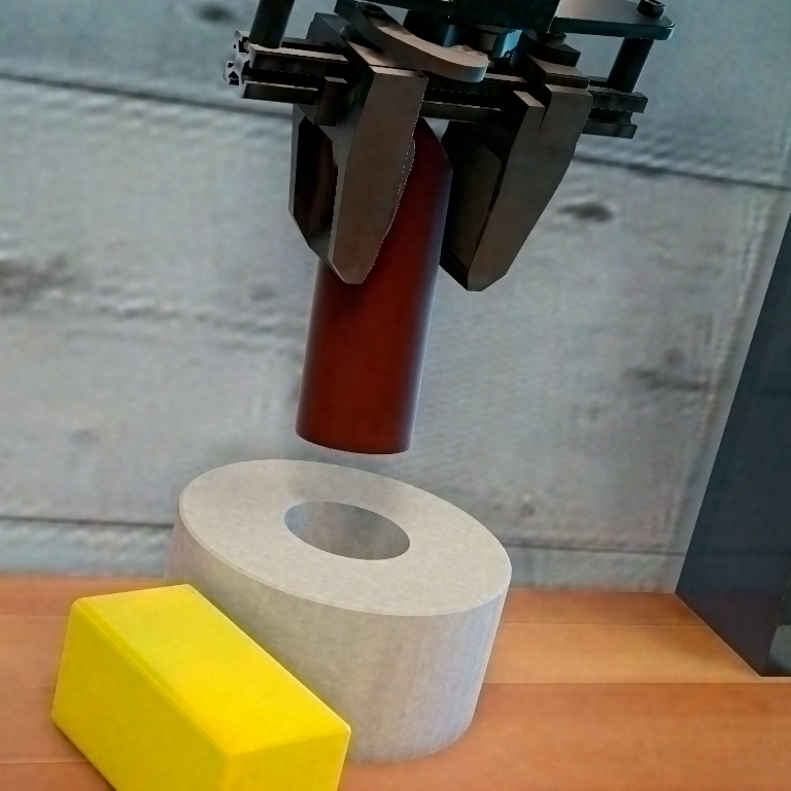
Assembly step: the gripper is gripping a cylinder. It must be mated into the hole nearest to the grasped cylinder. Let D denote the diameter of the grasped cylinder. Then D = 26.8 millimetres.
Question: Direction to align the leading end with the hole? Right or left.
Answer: right

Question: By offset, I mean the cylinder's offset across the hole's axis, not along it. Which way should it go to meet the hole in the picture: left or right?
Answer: Right

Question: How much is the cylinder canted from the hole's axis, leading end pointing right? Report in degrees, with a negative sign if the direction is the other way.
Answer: 5

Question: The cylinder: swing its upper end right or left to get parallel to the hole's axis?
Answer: right

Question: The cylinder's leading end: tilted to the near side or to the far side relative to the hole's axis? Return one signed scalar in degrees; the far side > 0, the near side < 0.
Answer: -7

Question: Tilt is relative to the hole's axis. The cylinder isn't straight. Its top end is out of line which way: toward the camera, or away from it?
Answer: away

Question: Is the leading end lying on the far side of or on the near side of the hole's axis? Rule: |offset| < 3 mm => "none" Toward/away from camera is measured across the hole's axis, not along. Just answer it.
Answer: far side

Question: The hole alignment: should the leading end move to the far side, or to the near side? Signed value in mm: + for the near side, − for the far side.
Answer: 6.1
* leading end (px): [352, 439]
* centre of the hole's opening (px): [347, 529]
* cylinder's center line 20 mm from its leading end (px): [364, 353]
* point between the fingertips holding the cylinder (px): [381, 264]
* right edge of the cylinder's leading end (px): [410, 447]
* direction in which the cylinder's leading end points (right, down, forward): [-0.14, 0.97, 0.21]
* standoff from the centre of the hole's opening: 19.6 mm
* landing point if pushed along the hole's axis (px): [334, 516]
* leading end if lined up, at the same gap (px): [365, 452]
